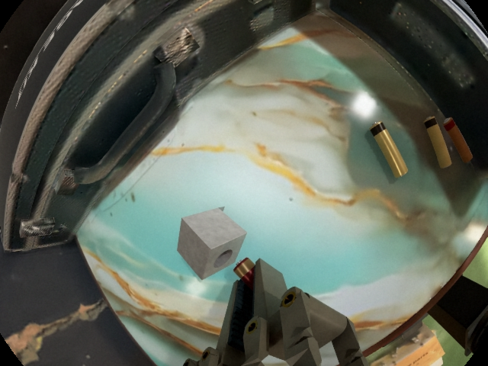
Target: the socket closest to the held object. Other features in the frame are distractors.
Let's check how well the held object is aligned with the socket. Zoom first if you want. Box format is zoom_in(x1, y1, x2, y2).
zoom_in(190, 210, 290, 310)
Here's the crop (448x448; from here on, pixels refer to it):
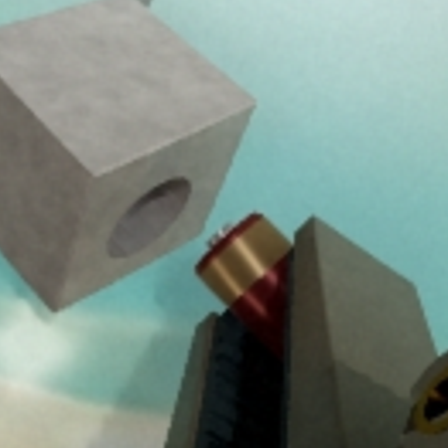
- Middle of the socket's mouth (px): [149, 219]
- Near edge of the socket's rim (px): [132, 204]
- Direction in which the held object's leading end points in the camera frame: [-0.69, -0.63, 0.35]
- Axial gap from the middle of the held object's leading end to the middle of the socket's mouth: 9.8 mm
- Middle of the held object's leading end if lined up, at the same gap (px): [192, 260]
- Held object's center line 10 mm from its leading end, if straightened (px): [265, 275]
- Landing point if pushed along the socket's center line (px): [174, 192]
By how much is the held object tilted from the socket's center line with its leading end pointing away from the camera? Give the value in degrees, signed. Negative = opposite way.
-13.1
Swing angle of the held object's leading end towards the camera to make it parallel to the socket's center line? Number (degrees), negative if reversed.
-13.1
